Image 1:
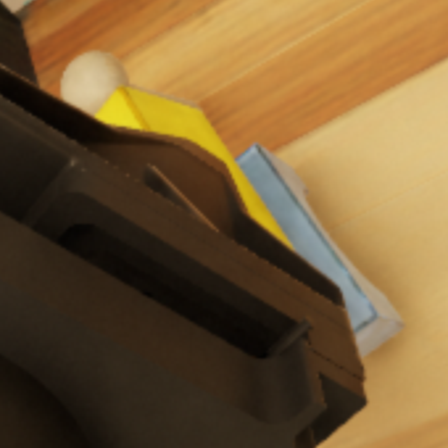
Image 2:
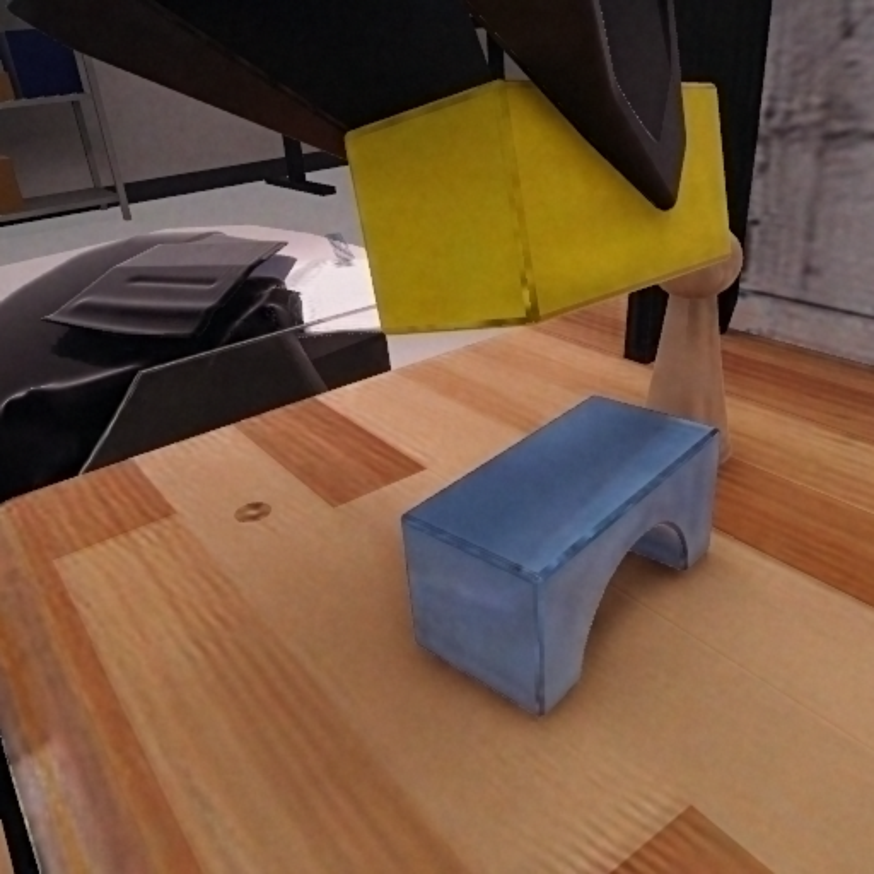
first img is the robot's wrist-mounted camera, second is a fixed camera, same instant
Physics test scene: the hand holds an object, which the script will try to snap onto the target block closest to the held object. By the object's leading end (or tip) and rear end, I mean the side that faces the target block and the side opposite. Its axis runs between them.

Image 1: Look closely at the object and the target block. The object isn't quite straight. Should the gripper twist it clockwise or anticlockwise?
clockwise
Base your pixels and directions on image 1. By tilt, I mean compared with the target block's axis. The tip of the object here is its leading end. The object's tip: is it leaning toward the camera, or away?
toward
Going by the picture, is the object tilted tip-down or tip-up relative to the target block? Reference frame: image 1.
tip-up
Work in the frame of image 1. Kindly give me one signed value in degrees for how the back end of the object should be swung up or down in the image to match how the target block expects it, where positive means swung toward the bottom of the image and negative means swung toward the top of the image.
-8.1°
